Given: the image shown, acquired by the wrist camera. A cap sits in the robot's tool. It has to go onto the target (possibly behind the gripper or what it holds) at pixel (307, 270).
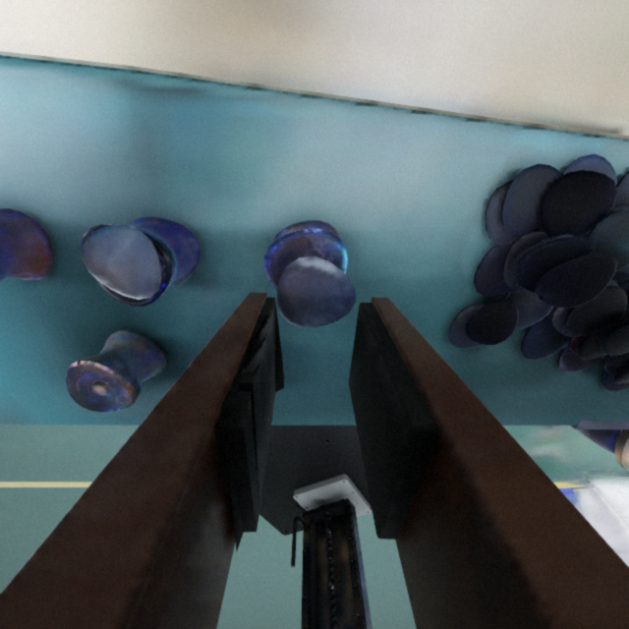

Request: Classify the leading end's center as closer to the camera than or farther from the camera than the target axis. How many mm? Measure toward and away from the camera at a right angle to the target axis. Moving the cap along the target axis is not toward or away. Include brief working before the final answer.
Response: Leading end at [314, 294], target at [307, 270]
Gap along the axis ≈ 8.2 mm
Pushed straight on, it lands at [314, 283]
Its miss has a component of 12.9 px farther from the camera
Scale that way ≈ 3.44 px/mm
Offset = 12.9 / 3.44 = 3.8 mm
=> 3.8 mm farther

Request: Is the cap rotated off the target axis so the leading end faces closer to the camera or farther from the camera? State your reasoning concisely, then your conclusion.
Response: Leading end at [314, 294]
10 mm back along its center line: [314, 315]
If it were straight, that would be at [315, 310]
The difference has a component of 4.8 px farther from the camera
At about 4.11 px/mm, that's 4.8 / 4.11 = 1.2 mm
Its tail end leans asin(1.2 / 10) = 7° that way, so its leading end points closer to the camera
=> closer

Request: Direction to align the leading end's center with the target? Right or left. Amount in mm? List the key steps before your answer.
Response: Leading end at [314, 294], target at [307, 270]
Gap along the axis ≈ 8.2 mm
Pushed straight on, it lands at [314, 283]
Its miss has a component of 7.0 px right
Scale that way ≈ 3.57 px/mm
Offset = 7.0 / 3.57 = 2.0 mm
=> 2.0 mm left

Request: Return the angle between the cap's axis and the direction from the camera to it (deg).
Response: 28

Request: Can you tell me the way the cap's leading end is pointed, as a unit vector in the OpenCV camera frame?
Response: [-0.01, -0.54, 0.84]
